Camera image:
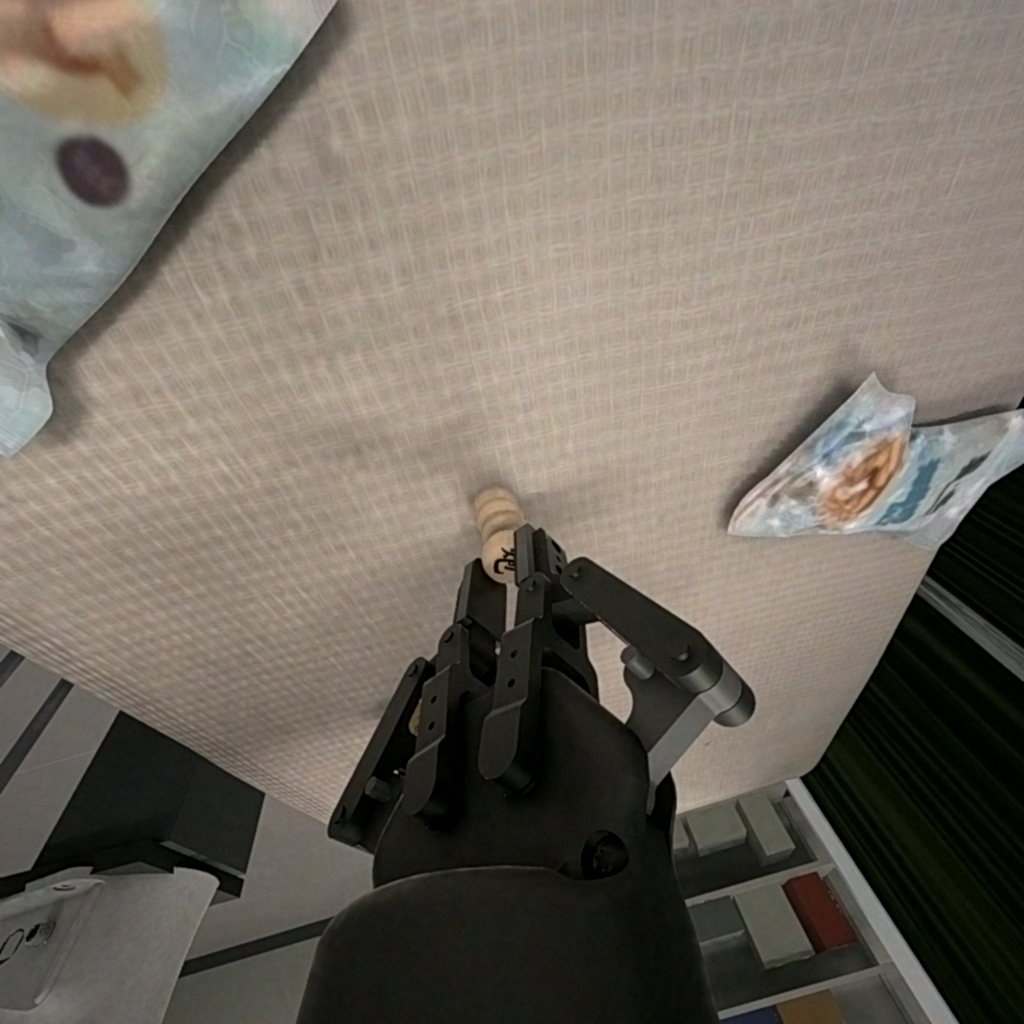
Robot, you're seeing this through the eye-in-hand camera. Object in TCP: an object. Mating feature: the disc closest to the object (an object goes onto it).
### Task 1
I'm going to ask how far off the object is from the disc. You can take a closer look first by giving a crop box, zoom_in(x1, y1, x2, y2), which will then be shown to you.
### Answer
zoom_in(450, 470, 580, 600)
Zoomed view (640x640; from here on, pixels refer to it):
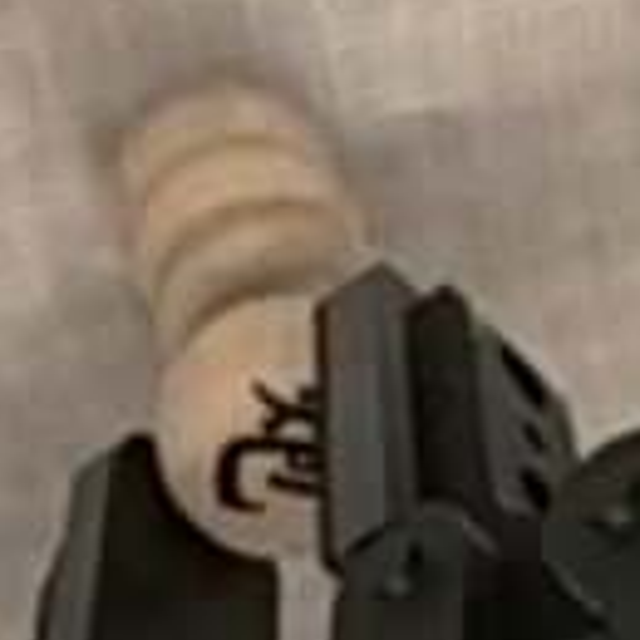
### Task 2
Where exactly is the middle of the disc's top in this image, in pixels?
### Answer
[287, 355]
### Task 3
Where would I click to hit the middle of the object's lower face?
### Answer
[295, 397]
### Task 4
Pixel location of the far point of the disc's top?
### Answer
[307, 435]
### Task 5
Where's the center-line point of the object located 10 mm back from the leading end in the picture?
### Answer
[287, 457]
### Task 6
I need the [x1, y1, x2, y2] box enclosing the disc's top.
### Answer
[174, 267, 397, 439]
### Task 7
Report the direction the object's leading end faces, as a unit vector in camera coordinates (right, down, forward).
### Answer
[0.07, -0.47, 0.88]
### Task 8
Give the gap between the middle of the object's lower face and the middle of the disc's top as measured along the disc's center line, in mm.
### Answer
13.5
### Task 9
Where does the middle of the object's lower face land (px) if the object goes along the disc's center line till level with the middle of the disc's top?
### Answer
[272, 305]
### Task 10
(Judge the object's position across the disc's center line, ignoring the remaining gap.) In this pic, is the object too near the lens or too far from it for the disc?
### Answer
Too near
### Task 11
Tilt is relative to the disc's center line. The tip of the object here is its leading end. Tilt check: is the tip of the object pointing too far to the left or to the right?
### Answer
right
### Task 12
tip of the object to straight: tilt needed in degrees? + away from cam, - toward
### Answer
-13°
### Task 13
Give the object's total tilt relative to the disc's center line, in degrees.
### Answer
17
